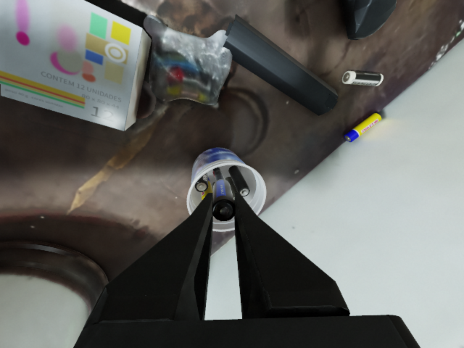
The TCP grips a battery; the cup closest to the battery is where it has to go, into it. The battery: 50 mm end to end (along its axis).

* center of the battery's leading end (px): x=221, y=187
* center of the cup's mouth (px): x=228, y=200
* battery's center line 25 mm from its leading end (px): x=222, y=197
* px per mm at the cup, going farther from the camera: 0.8
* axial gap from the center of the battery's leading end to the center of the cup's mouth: 20.7 mm
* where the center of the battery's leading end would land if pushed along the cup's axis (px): x=217, y=176
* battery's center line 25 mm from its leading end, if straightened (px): x=227, y=204

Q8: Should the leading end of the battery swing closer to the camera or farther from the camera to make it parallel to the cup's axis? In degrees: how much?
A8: 15 deg closer

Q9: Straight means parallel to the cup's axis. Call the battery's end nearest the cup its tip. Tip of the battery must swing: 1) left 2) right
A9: 1

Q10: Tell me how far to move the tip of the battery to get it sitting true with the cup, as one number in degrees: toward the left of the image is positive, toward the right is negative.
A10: 4°

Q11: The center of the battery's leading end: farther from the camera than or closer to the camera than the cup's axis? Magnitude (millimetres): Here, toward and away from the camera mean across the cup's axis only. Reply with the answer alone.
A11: 29.9 mm closer

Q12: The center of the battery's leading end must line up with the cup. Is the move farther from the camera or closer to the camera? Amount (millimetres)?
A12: 29.9 mm farther
